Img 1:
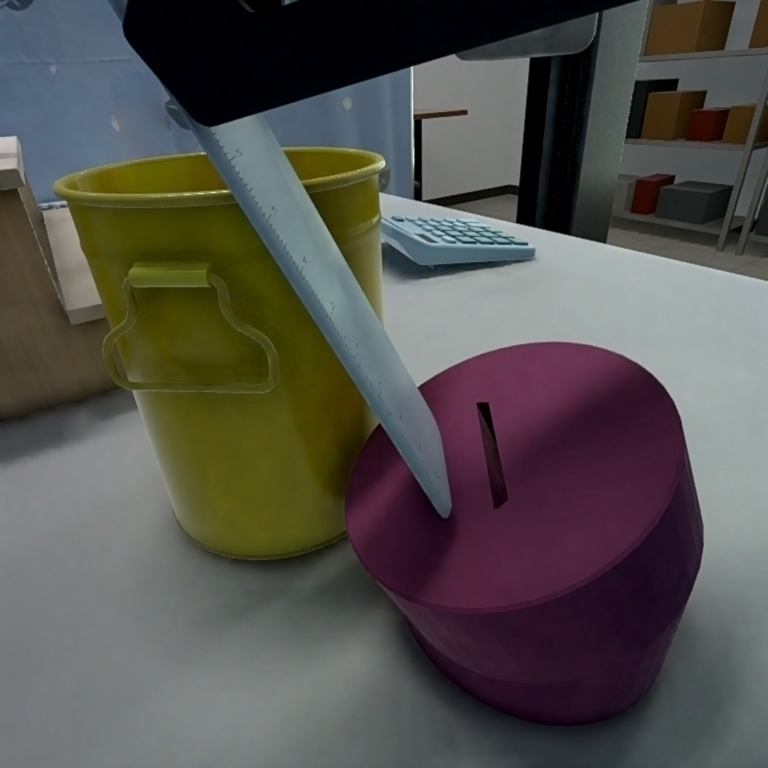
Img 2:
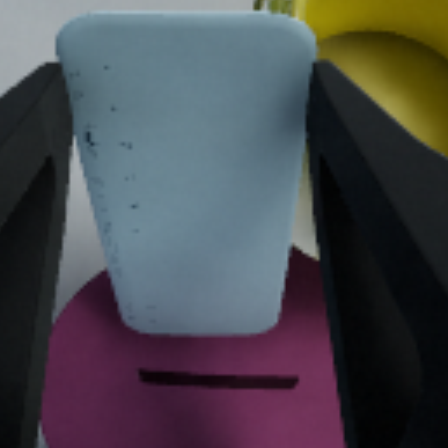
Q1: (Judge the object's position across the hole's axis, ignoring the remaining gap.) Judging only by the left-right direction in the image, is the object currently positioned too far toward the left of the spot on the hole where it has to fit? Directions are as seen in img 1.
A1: Yes

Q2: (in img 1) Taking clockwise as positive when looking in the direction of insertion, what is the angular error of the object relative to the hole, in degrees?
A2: -4°

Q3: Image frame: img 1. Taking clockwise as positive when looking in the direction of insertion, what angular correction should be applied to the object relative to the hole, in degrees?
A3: 4°

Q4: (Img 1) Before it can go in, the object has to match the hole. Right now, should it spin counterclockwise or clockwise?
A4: clockwise

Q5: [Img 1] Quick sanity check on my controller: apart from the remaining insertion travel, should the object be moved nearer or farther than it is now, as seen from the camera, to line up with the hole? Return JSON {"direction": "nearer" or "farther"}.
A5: {"direction": "farther"}
